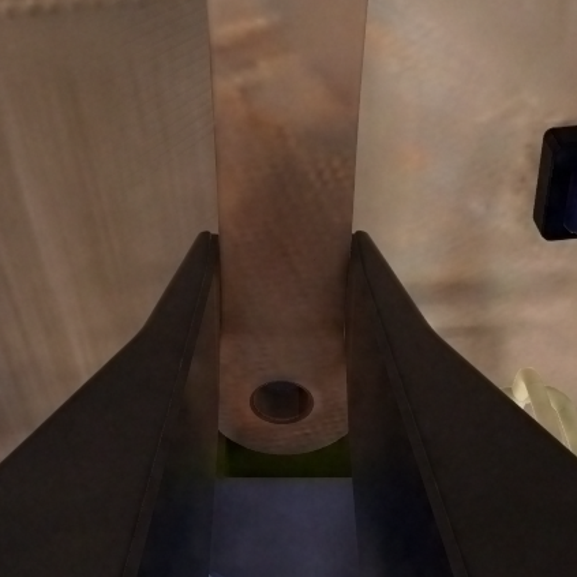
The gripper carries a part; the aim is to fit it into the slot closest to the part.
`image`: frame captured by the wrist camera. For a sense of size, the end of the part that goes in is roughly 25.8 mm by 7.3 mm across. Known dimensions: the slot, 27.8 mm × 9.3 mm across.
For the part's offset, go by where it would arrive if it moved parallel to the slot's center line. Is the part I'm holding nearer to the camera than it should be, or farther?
It's farther than it should be.

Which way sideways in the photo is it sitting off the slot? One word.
left

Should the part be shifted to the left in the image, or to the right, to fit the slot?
It should be shifted to the right.
